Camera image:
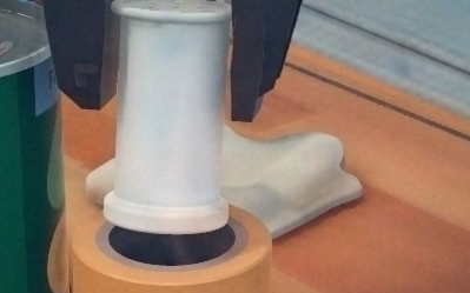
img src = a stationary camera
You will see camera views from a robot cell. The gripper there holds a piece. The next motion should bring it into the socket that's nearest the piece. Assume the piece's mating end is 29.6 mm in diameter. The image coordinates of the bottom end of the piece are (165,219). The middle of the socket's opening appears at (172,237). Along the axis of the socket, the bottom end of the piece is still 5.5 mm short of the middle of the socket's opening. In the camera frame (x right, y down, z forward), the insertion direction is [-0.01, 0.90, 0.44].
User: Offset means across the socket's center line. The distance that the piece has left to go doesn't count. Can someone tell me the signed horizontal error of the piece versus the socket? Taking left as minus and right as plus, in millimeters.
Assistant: -2 mm
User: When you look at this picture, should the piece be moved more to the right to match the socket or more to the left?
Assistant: right
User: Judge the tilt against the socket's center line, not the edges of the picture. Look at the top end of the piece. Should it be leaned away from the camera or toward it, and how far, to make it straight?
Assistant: Toward the camera, 11 degrees
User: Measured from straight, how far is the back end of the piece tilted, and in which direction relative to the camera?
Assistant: 11°, away from the camera
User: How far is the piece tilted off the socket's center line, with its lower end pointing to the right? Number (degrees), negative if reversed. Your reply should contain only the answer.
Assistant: -3
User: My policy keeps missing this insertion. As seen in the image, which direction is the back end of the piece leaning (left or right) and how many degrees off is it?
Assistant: Right, 3 degrees
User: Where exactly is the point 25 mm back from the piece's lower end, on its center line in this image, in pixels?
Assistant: (170,116)
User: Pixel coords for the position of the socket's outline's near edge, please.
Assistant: (172,265)
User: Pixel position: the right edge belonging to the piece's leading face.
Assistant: (227,222)
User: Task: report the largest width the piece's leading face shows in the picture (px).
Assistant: 125
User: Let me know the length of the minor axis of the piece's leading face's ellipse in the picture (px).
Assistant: 30
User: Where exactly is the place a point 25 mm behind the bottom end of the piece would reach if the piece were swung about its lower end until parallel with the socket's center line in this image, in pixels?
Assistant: (164,121)
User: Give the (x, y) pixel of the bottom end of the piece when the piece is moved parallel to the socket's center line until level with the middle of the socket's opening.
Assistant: (165,240)
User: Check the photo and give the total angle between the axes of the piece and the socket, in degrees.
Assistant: 12
